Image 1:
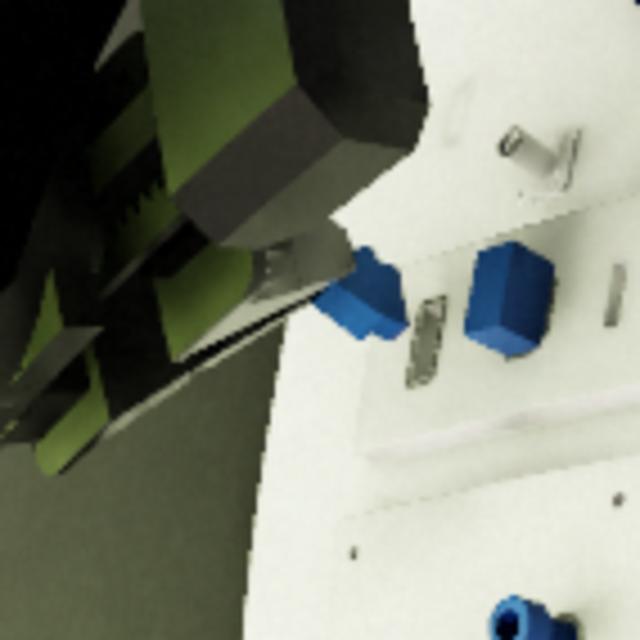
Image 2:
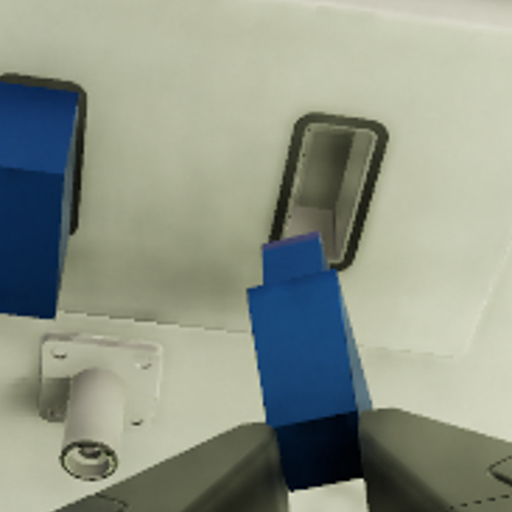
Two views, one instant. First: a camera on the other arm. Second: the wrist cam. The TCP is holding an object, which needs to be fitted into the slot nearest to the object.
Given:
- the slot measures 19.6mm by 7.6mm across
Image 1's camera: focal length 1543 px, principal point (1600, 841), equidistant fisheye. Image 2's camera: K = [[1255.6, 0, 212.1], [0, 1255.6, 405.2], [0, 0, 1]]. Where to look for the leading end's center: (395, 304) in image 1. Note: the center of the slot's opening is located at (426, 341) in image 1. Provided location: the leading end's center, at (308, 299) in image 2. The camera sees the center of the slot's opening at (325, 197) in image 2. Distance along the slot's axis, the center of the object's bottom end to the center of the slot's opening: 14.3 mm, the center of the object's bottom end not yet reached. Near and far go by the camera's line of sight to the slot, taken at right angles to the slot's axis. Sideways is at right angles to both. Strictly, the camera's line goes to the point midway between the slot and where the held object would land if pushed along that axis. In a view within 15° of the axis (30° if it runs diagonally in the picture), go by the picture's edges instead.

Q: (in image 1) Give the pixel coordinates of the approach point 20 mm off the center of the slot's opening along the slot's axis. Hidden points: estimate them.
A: (372, 315)
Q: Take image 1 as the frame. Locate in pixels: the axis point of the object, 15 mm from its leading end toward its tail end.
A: (352, 288)
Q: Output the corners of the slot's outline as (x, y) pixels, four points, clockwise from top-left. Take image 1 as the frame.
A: (422, 307), (442, 301), (430, 376), (410, 381)
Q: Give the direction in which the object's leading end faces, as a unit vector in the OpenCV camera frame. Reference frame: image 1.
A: [0.07, -0.02, 1.00]
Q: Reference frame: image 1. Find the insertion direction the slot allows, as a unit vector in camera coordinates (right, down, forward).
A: [0.06, 0.06, 1.00]
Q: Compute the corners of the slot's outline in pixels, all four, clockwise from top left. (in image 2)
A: (310, 125), (373, 134), (339, 261), (280, 254)
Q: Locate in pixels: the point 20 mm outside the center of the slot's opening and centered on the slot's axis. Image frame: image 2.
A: (331, 305)
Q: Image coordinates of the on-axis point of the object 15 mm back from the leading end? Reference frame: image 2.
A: (315, 383)
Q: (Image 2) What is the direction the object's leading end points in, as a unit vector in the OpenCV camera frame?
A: [0.00, -0.67, 0.74]
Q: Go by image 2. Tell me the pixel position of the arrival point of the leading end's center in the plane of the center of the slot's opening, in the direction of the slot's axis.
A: (305, 224)
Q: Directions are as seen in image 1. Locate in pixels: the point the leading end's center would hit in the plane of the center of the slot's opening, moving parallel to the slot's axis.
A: (433, 323)
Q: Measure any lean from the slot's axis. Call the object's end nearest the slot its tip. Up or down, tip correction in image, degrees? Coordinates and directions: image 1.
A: Down 4°
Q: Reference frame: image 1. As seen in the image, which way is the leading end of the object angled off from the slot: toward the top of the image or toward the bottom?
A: top
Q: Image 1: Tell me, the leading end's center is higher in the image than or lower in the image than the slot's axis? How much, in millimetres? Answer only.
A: 4.7 mm higher
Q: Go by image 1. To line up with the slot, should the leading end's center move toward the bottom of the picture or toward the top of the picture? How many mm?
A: 4.7 mm down
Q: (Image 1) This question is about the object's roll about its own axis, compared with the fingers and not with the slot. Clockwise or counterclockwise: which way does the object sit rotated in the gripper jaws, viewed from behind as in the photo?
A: Counterclockwise
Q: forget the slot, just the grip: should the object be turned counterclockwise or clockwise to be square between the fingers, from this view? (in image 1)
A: clockwise
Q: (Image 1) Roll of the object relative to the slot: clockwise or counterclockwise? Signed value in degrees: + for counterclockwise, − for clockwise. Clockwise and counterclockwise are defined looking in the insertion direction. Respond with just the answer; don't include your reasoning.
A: +24
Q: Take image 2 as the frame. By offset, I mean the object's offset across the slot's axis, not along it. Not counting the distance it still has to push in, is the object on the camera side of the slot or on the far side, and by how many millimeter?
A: On the far side, 4.0 mm.
